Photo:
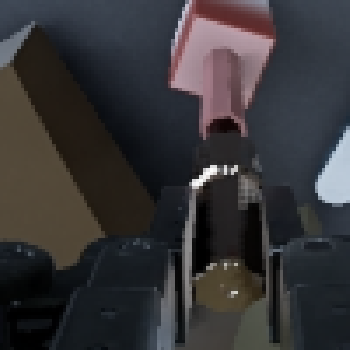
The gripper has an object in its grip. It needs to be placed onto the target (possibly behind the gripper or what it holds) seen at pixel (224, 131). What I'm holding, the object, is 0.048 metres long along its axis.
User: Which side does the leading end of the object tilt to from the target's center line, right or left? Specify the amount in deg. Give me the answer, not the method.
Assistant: right, 0.1°
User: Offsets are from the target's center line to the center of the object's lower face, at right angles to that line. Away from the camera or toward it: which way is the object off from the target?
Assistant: toward
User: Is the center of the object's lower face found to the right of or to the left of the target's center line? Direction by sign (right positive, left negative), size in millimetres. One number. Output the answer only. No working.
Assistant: 0.5
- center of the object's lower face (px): (226, 156)
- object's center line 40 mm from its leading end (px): (228, 263)
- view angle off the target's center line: 32.2°
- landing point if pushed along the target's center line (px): (225, 123)
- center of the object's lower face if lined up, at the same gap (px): (224, 165)
